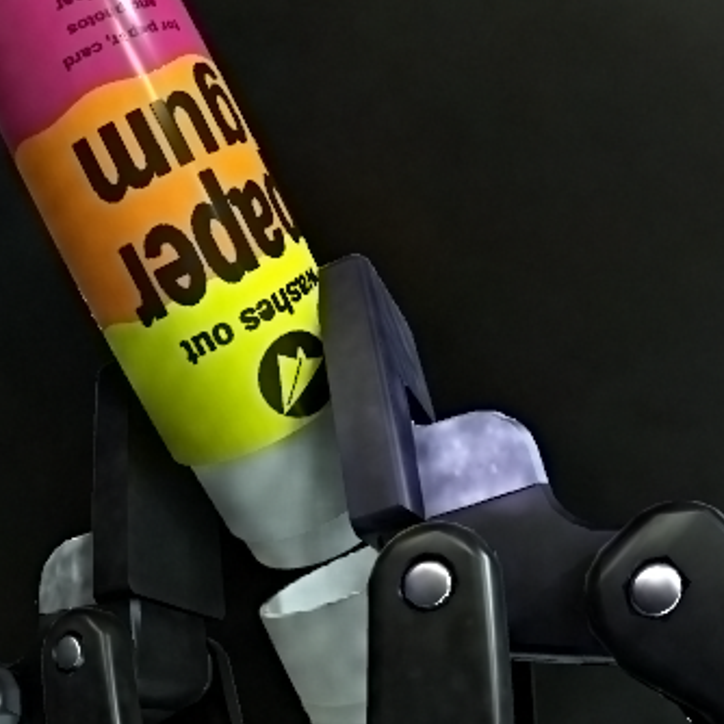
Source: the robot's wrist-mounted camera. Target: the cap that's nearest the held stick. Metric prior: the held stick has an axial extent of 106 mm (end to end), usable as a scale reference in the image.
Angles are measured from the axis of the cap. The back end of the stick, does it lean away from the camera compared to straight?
No
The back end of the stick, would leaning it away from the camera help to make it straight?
Yes
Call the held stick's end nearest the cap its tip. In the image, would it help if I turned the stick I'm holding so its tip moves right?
No
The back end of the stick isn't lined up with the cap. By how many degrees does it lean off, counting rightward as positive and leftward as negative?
-3°
